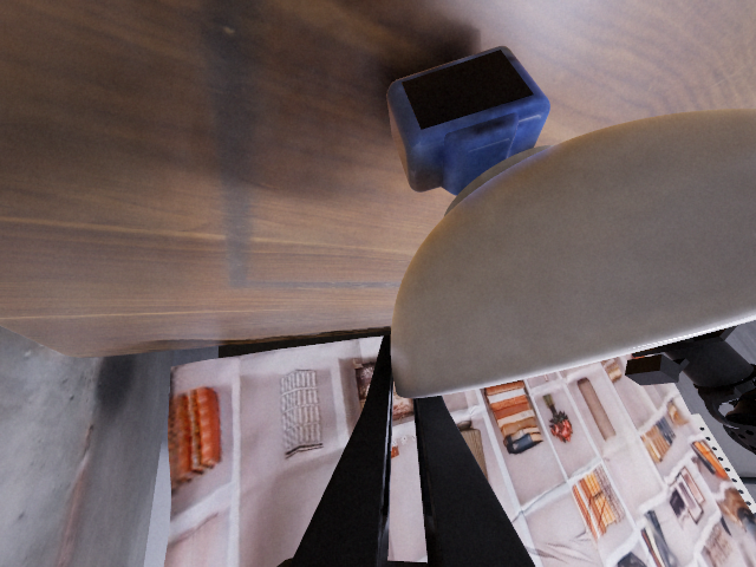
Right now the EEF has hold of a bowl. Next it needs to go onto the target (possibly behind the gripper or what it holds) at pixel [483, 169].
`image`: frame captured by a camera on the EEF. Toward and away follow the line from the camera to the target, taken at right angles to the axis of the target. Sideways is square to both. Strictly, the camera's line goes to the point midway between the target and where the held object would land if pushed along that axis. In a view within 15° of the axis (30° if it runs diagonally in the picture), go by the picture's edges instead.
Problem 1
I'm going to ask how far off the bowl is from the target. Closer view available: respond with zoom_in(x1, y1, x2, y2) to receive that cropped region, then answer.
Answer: zoom_in(370, 120, 660, 410)
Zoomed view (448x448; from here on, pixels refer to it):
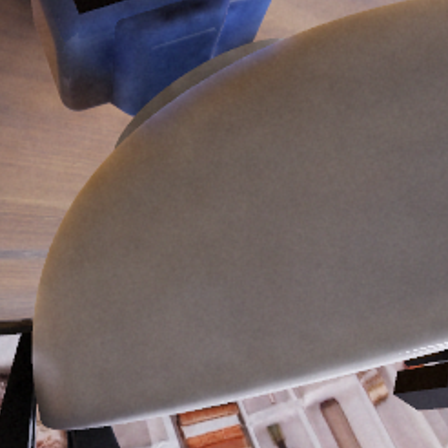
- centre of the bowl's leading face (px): (202, 120)
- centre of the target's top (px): (175, 76)
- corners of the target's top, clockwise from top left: (145, 45), (227, 20), (199, 101), (134, 120)
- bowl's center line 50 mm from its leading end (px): (293, 276)
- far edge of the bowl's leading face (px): (217, 149)
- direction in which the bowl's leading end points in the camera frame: [-0.30, -0.89, 0.33]
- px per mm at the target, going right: 3.8
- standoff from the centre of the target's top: 15.1 mm
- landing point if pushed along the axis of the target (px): (182, 83)
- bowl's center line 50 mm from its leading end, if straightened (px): (285, 275)
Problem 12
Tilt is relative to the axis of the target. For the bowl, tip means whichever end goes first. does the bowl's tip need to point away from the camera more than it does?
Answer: yes
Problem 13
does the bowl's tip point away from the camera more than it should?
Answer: no
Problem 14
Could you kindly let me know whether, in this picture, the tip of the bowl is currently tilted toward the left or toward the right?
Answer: The tip is tilted toward the left.
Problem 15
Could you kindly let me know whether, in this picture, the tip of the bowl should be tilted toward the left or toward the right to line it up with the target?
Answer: The tip should be tilted toward the right.
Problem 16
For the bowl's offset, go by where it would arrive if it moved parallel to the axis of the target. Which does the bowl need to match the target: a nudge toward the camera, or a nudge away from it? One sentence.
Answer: It needs a nudge toward the camera.
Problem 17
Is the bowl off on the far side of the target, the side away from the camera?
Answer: Yes
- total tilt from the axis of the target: 7°
